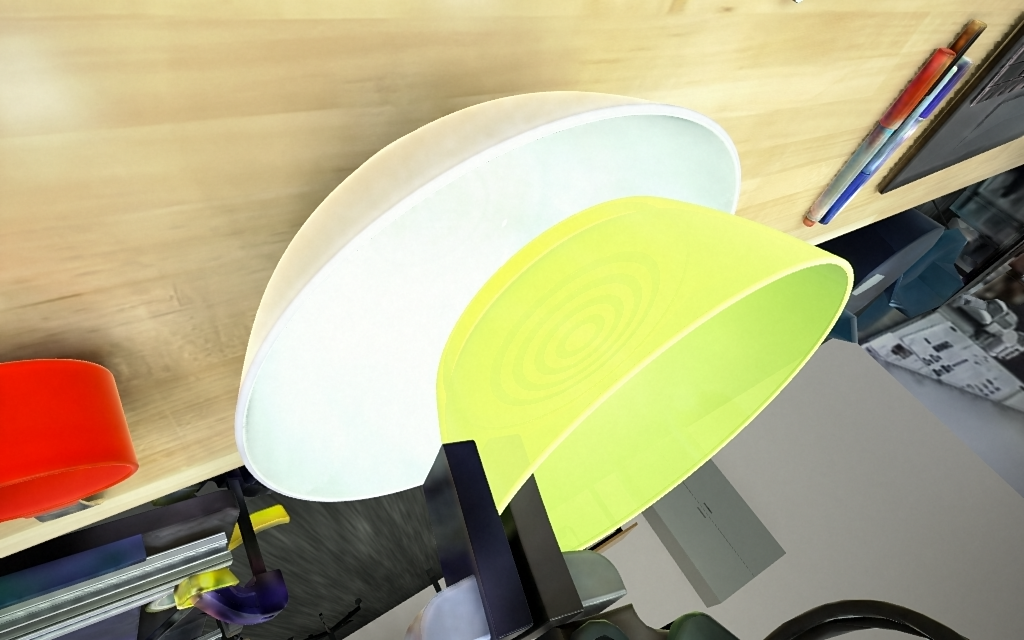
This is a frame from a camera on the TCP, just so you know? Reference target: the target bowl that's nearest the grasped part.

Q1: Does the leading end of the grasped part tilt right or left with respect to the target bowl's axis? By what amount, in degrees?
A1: left, 3°

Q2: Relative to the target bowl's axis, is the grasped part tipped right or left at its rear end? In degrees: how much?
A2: right, 3°

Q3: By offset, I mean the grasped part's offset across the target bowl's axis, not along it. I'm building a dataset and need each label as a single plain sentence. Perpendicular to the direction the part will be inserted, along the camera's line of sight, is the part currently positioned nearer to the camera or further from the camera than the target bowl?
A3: It is positioned nearer to the camera.

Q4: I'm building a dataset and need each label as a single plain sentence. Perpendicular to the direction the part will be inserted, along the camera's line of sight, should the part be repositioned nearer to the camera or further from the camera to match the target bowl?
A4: It should be repositioned further from the camera.

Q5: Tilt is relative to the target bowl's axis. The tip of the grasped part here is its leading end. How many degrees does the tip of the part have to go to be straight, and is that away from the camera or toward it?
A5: 5°, toward the camera

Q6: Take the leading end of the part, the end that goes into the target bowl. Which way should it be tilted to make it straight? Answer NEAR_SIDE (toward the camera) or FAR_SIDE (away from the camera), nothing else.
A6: NEAR_SIDE

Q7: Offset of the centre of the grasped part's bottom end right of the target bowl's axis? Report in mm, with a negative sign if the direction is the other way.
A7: 16

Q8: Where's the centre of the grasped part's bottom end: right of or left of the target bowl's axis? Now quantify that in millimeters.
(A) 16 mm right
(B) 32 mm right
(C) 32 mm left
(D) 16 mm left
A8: A
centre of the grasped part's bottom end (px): (565, 320)
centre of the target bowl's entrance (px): (523, 347)
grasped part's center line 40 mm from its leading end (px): (653, 419)
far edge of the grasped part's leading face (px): (595, 368)
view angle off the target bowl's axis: 66°
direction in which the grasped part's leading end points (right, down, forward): [-0.53, -0.66, 0.53]
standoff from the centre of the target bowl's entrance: 6 mm
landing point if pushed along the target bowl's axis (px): (554, 305)
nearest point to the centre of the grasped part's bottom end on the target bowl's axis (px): (533, 362)
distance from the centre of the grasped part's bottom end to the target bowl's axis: 20 mm
